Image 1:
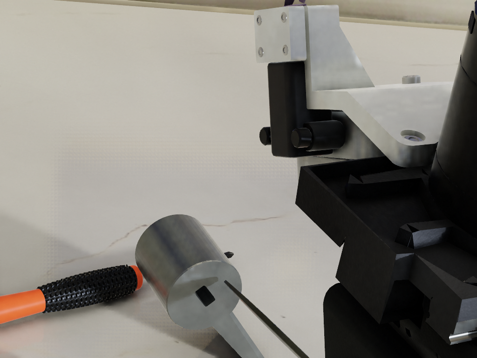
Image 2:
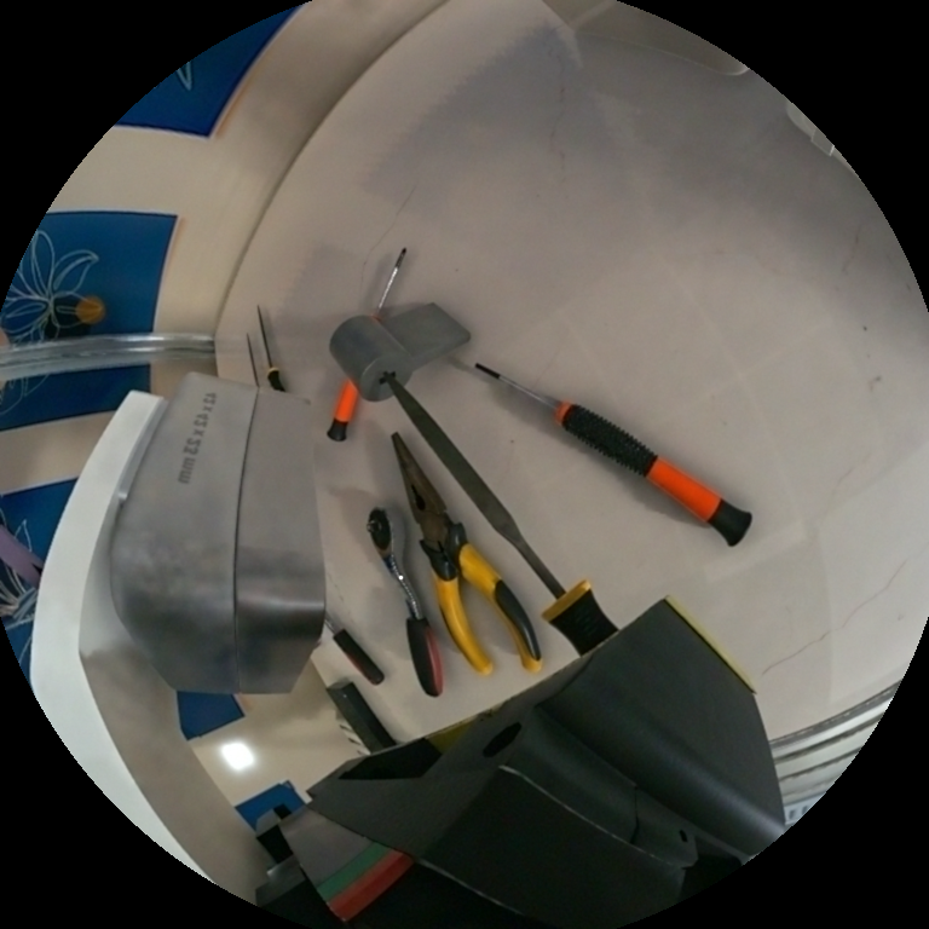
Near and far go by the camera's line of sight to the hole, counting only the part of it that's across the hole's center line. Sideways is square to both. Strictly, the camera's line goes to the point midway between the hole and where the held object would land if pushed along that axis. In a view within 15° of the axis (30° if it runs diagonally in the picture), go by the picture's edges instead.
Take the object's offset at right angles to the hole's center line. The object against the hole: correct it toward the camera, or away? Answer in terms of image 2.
away
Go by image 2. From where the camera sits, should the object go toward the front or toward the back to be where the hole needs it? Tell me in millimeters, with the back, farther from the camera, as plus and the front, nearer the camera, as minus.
+10 mm
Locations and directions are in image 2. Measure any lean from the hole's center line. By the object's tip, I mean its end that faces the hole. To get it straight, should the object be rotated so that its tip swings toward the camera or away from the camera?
Toward the camera
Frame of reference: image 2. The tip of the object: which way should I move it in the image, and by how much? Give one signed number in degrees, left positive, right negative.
1.7°
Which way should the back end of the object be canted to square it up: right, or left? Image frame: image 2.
It should be canted right.
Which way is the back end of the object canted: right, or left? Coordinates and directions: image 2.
It's canted left.
